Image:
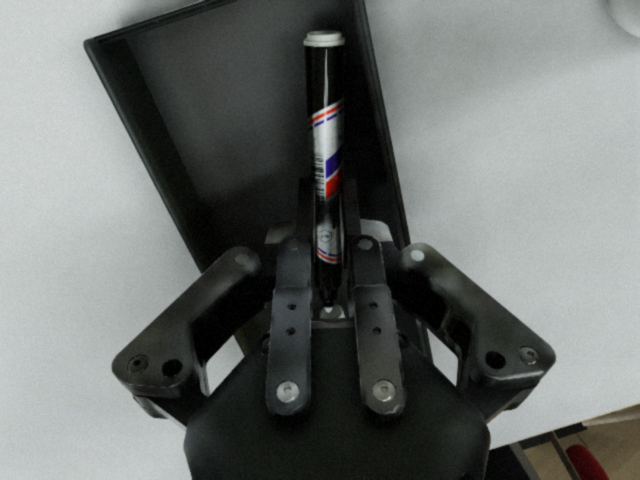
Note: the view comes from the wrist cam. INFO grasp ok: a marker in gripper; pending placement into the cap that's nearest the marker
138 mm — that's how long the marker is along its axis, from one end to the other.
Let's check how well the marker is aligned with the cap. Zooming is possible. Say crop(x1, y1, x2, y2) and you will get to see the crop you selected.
crop(270, 240, 370, 340)
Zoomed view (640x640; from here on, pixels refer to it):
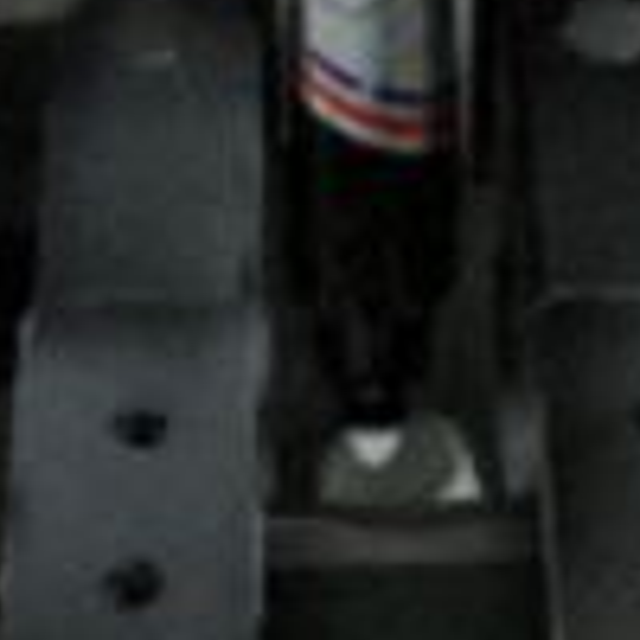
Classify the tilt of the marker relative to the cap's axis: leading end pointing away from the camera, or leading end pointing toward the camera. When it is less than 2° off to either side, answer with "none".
Away
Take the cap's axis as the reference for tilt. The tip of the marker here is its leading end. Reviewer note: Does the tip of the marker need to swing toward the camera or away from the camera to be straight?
The tip needs to swing 3° toward the camera.
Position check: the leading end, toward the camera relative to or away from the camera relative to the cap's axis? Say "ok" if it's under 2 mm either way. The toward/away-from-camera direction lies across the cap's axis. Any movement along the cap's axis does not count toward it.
Toward
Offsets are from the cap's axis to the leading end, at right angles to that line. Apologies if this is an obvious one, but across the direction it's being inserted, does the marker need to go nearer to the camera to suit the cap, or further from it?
further
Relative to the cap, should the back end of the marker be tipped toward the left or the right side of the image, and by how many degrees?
Toward the left side, 14 degrees
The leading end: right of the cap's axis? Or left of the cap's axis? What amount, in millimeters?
Left, 1 mm
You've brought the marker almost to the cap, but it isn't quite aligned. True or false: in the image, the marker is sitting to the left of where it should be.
True
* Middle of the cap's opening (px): [389, 460]
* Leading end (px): [374, 461]
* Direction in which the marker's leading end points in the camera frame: [0.02, 0.84, 0.54]
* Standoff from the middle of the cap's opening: 5 mm
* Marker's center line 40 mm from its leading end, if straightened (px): [240, 87]
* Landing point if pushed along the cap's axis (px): [388, 500]
